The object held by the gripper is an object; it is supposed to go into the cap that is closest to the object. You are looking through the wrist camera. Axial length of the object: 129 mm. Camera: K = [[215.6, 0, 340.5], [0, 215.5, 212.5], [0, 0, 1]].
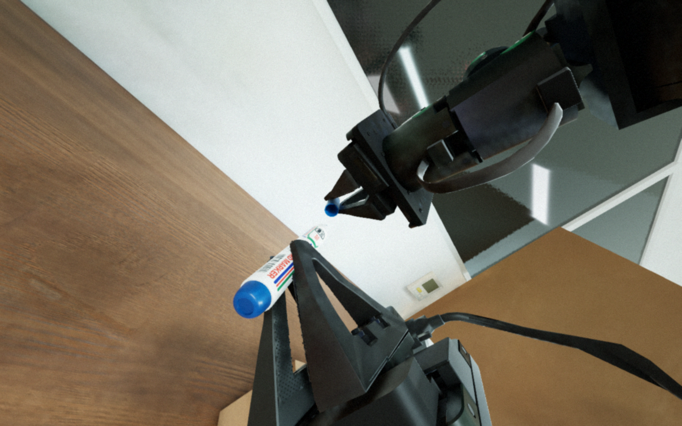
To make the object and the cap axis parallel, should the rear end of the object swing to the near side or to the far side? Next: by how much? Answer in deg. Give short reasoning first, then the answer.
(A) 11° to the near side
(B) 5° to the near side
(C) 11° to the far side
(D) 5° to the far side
Leading end at [326, 225]
50 mm back along its center line: [309, 242]
If it were straight, that would be at [319, 251]
The difference has a component of 5.4 px to the near side
At about 1.18 px/mm, that's 5.4 / 1.18 = 4.6 mm
Its rear end leans asin(4.6 / 50) = 5° that way, so its leading end points to the far side
Answer: D

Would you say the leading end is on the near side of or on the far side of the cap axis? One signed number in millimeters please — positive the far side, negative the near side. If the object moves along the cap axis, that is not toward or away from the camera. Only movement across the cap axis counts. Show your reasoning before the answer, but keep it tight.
Leading end at [326, 225], cap at [331, 210]
Gap along the axis ≈ 25.7 mm
Pushed straight in, it lands at [328, 216]
Its miss has a component of 7.0 px to the far side
Scale that way ≈ 0.87 px/mm
Offset = 7.0 / 0.87 = 8.0 mm
Answer: 8.0

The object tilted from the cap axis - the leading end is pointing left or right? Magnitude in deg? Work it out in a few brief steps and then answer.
Leading end at [326, 225]
50 mm back along its center line: [309, 242]
If it were straight, that would be at [319, 251]
The difference has a component of 11.3 px left
At about 1.33 px/mm, that's 11.3 / 1.33 = 8.5 mm
Its rear end leans asin(8.5 / 50) = 10° that way, so its leading end points right
Answer: 10° right

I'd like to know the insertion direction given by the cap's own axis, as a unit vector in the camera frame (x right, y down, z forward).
[0.05, -0.32, 0.94]

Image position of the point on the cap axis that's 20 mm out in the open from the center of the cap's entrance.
[329, 216]

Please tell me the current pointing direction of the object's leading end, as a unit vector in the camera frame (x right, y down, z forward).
[0.18, -0.19, 0.97]
